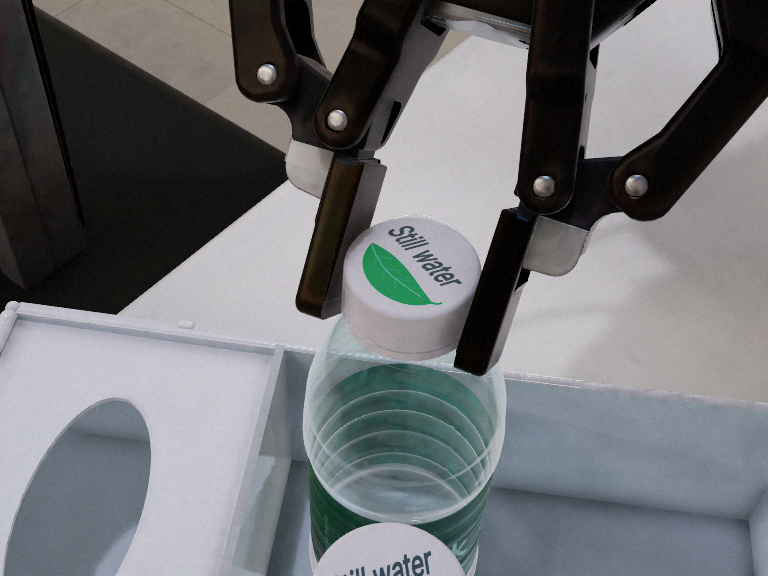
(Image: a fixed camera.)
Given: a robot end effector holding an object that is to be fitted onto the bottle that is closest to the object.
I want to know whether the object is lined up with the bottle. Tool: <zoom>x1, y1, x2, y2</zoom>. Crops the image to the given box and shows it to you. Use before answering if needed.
<zoom>230, 100, 640, 510</zoom>
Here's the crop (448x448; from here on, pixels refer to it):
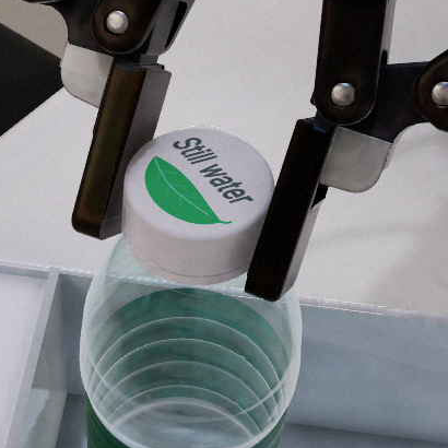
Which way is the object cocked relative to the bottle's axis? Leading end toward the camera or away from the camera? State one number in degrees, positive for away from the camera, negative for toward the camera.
-1
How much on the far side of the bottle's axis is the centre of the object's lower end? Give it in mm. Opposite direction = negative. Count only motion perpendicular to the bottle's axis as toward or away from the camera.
-22.2
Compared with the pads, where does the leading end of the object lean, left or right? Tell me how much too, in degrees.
right, 1°
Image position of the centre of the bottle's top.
[205, 161]
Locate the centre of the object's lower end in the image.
[196, 226]
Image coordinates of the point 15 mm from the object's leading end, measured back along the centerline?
[199, 180]
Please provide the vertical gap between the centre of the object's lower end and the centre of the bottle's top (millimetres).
2.7 mm
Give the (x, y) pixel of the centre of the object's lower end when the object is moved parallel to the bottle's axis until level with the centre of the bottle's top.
[195, 234]
